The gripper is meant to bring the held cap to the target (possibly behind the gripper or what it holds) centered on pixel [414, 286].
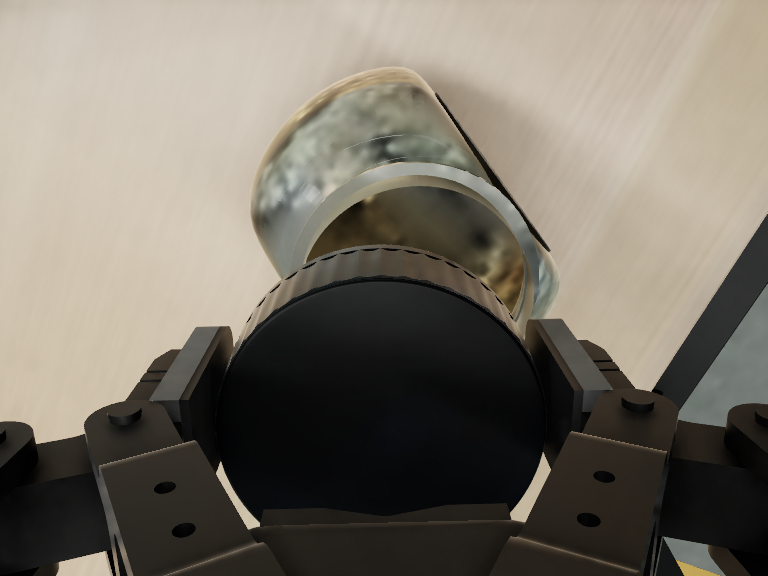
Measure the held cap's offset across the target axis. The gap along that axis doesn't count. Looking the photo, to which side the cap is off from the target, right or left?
Left
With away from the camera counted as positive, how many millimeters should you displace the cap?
-10 mm
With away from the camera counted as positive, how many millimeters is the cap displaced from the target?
10 mm
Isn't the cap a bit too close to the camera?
No
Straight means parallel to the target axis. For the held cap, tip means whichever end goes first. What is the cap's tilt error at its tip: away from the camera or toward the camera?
The tip is off by 4° away from the camera.
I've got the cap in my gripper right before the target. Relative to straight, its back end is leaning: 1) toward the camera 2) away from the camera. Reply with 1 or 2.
1
